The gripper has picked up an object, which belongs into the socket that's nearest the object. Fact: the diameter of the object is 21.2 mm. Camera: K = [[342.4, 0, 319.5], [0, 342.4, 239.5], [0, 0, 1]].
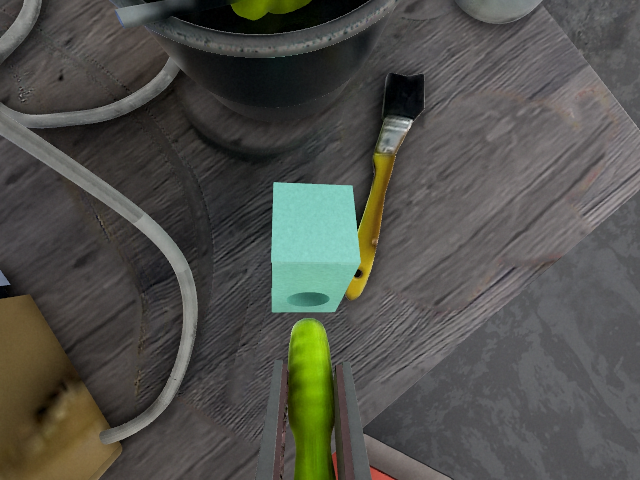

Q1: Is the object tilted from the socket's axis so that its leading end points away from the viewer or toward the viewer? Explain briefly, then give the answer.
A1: If it were straight, the object would be seen about 75° from end-on
It's seen about 60° from end-on
Its rear end leans 75 - 60 = 15° toward the viewer, so its leading end points away from the viewer
Answer: away

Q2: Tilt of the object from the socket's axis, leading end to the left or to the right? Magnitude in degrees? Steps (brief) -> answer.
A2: Leading end at (307, 322)
50 mm back along its center line: (312, 427)
If it were straight, that would be at (310, 432)
The difference has a component of 1.9 px to the right
At about 2.3 px/mm, that's 1.9 / 2.3 = 0.8 mm
Its rear end leans asin(0.8 / 50) = 1° that way, so its leading end points to the left
Answer: 1° left

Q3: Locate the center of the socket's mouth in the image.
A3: (308, 299)

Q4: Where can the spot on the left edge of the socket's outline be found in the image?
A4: (286, 300)

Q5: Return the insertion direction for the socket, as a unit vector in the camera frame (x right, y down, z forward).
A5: [-0.04, -0.88, 0.48]

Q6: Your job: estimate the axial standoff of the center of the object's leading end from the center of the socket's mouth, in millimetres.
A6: 11.2

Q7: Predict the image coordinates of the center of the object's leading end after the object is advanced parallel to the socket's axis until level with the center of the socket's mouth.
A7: (307, 301)

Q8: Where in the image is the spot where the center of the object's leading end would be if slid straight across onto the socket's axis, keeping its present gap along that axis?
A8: (308, 320)
